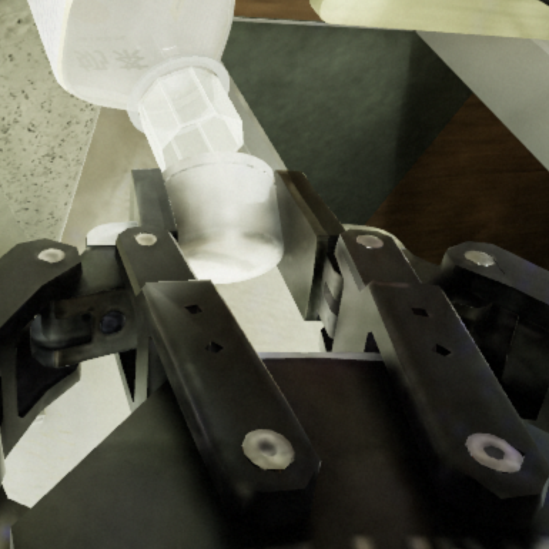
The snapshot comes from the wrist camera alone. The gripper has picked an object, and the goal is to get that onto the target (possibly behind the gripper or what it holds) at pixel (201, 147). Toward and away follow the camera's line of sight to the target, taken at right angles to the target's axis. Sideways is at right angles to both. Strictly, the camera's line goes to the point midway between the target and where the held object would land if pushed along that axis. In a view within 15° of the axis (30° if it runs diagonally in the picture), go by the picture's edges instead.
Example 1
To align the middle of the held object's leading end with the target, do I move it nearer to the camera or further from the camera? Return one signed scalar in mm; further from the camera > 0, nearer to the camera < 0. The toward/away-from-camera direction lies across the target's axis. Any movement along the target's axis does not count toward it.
2.4
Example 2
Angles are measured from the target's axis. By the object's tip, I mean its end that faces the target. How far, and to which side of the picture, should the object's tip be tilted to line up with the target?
18.0° to the left
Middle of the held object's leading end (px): (214, 182)
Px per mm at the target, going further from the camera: 2.2
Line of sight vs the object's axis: 60.6 degrees
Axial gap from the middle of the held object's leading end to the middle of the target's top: 13.9 mm
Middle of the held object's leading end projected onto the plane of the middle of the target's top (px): (195, 144)
